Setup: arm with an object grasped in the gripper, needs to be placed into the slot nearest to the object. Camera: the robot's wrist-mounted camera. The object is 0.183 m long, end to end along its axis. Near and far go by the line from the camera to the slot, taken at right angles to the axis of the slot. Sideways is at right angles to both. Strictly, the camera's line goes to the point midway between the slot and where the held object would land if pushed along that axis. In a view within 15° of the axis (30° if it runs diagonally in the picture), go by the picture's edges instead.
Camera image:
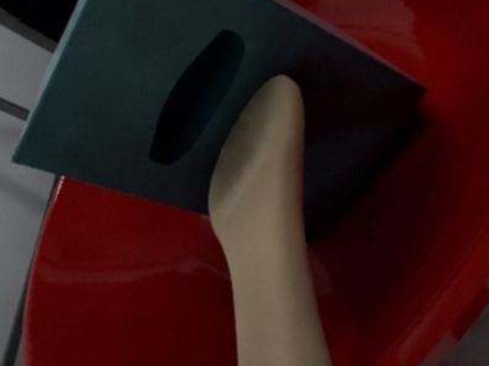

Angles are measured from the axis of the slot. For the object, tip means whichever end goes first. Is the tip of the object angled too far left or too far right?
Too far right
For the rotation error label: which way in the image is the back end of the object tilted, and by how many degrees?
Left, 10°
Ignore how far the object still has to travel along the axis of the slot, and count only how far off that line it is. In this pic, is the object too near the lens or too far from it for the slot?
Too far
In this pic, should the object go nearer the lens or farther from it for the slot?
Nearer
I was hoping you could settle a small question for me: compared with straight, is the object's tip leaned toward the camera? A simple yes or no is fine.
No
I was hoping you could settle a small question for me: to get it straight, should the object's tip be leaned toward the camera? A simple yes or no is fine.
Yes
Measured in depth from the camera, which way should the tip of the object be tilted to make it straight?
Toward the camera
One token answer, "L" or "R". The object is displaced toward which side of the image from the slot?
R
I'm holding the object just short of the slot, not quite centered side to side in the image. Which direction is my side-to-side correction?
Leftward.
